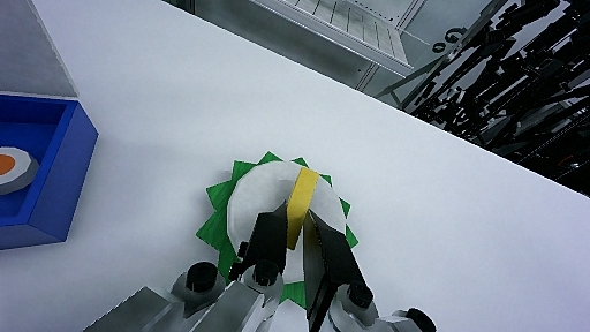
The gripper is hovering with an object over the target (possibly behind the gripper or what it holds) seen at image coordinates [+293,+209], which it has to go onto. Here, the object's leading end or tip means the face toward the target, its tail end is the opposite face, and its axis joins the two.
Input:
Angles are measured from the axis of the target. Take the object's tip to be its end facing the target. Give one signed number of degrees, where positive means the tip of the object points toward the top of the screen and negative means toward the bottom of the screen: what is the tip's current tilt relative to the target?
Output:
11

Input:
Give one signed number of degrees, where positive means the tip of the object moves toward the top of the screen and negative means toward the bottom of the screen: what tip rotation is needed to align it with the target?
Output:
-11

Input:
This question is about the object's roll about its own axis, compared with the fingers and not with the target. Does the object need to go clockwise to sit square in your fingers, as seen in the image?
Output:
No

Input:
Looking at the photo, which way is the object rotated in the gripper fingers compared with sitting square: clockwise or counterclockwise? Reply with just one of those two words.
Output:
clockwise

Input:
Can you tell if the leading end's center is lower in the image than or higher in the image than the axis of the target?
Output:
lower

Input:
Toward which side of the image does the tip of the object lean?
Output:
Right
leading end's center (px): (295,208)
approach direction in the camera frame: [-0.34, 0.54, 0.77]
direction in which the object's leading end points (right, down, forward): [-0.18, 0.40, 0.90]
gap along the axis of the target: 0.84 cm
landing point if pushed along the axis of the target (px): (290,213)
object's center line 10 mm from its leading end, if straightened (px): (301,201)
